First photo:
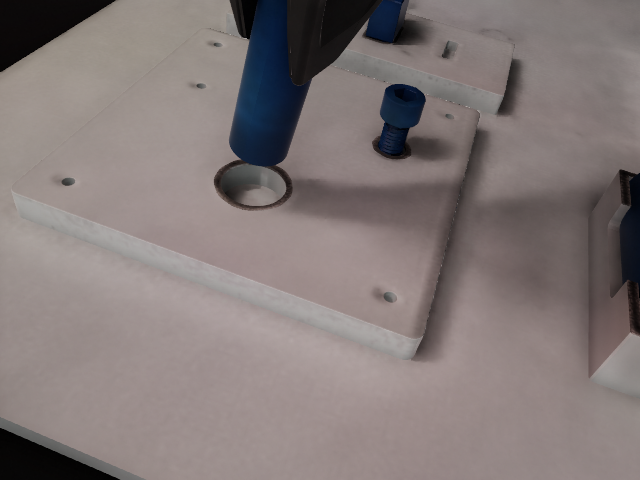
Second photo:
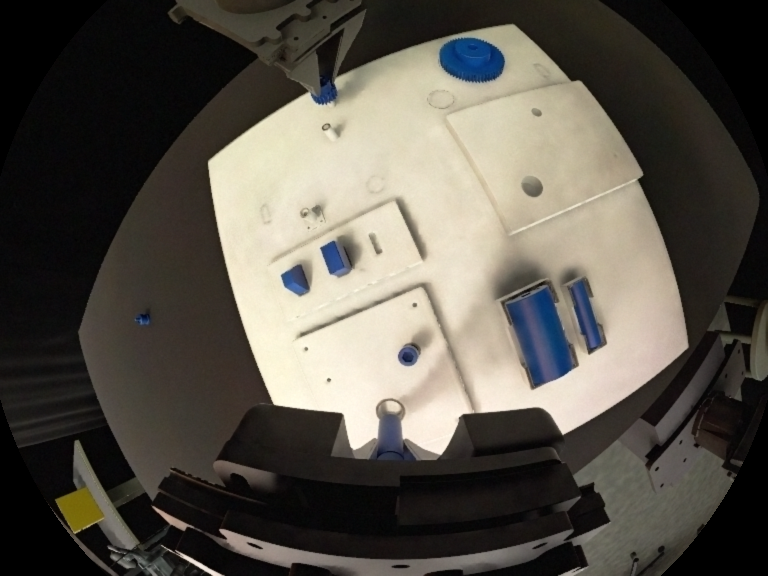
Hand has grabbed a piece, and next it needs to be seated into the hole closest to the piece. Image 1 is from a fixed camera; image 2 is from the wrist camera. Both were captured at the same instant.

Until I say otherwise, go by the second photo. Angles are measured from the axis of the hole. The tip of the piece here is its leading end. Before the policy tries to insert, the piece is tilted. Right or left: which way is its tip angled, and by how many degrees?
Left, 10 degrees
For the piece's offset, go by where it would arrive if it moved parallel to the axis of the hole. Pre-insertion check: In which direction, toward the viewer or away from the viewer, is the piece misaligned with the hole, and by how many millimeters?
Away from the viewer, 1.1 mm
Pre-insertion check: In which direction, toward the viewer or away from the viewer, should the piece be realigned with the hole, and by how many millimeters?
Toward the viewer, 1.1 mm
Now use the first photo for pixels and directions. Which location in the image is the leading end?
[258, 145]
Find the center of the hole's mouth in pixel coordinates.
[253, 184]
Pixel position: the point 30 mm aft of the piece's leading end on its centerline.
[284, 49]
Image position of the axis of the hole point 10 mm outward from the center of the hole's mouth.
[256, 156]
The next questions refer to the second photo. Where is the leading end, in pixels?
[390, 423]
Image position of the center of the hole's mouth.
[390, 412]
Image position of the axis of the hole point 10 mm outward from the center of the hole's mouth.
[388, 417]
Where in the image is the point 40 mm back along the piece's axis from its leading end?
[390, 454]
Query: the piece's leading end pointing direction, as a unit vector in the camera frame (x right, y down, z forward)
[0.02, 0.03, 1.00]
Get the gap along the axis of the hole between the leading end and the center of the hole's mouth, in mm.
15.9 mm
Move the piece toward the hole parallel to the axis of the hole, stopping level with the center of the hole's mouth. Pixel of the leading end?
[393, 414]
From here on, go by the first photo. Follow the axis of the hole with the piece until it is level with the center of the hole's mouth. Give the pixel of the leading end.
[254, 191]
